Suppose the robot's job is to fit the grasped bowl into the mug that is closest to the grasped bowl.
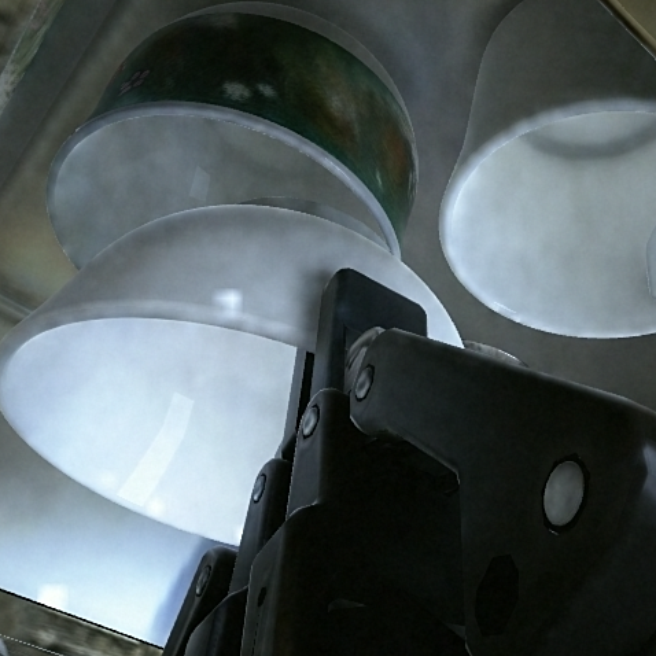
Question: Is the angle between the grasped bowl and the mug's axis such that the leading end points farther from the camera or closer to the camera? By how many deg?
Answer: 2 deg closer
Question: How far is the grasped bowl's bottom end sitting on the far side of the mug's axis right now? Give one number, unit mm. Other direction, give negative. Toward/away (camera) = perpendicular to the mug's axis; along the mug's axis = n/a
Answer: -18.9
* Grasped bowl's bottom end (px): (302, 268)
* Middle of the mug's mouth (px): (222, 256)
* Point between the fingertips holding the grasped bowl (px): (361, 312)
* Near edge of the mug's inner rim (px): (259, 132)
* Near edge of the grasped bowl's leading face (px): (330, 205)
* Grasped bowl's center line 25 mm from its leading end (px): (281, 334)
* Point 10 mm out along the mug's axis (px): (213, 279)
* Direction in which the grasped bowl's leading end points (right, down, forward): [0.17, -0.73, 0.66]
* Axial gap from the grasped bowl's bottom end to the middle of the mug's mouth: 9.2 mm
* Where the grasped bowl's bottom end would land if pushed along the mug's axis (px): (309, 247)
